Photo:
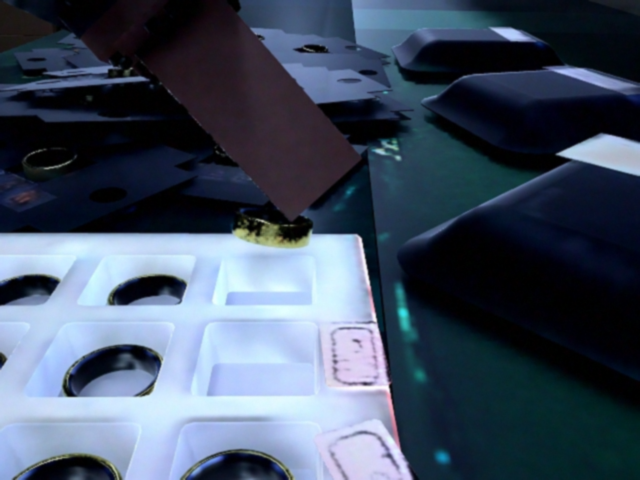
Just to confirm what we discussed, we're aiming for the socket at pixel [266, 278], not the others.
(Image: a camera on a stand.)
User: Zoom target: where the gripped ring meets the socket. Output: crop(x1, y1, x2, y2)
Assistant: crop(150, 150, 350, 350)
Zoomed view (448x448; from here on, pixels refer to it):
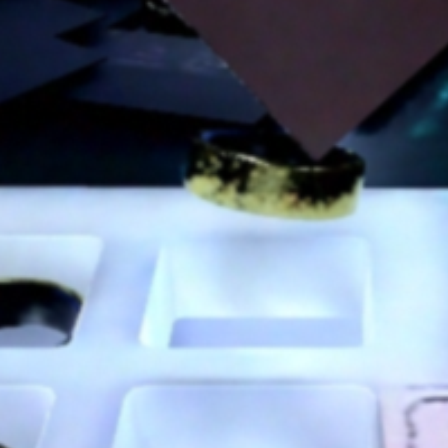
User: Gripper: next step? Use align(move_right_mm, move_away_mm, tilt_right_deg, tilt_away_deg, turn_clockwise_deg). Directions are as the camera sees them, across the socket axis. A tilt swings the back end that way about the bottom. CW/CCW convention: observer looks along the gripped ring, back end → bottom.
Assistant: align(-1.5, -13.5, -10, -14, 0)
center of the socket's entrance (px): [261, 288]
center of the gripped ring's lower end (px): [271, 198]
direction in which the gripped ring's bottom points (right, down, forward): [-0.16, 0.97, 0.20]
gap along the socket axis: 5.9 mm
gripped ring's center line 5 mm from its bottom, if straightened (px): [270, 165]
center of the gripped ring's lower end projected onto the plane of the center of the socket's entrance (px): [271, 237]
